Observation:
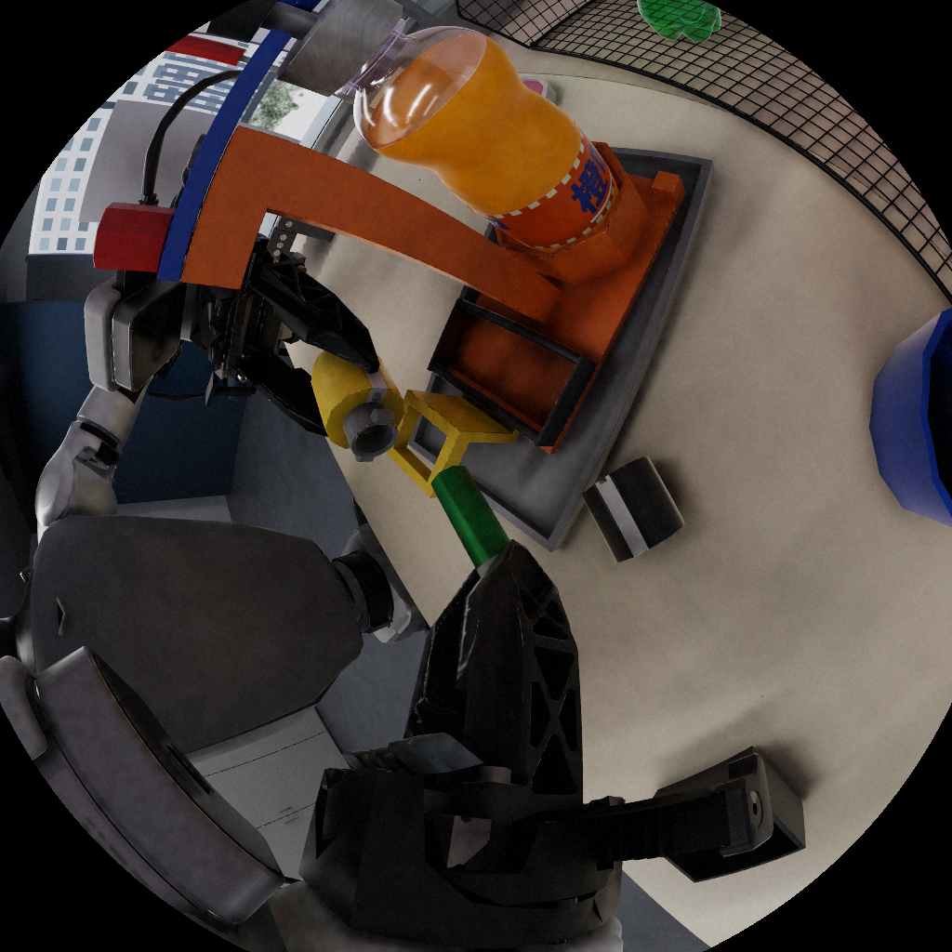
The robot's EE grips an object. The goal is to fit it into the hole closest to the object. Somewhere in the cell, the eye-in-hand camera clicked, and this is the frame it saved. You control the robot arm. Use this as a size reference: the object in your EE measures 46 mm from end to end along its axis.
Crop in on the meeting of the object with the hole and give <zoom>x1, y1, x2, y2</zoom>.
<zoom>220, 320, 500, 600</zoom>
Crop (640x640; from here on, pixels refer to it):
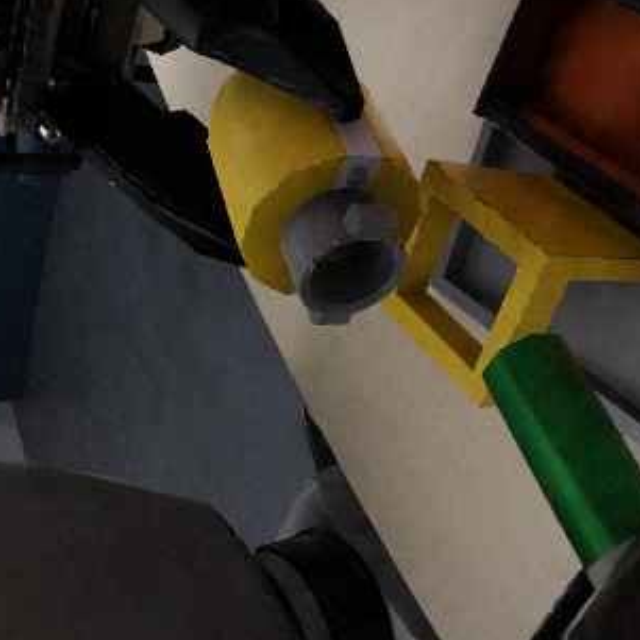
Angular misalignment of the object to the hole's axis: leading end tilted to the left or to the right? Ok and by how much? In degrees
0 deg
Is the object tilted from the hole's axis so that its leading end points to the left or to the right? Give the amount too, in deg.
0 deg
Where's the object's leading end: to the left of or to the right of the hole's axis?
Right
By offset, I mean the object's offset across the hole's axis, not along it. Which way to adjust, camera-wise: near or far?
Near.
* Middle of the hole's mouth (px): (353, 277)
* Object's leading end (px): (521, 358)
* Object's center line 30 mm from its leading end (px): (611, 517)
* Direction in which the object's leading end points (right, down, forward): [-0.46, -0.76, 0.45]
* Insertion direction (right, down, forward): [-0.47, -0.76, 0.44]
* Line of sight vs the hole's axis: 51 deg
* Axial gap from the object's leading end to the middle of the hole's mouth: 26.8 mm
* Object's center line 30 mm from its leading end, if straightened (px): (612, 516)
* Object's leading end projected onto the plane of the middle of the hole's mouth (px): (456, 242)
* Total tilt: 0 deg
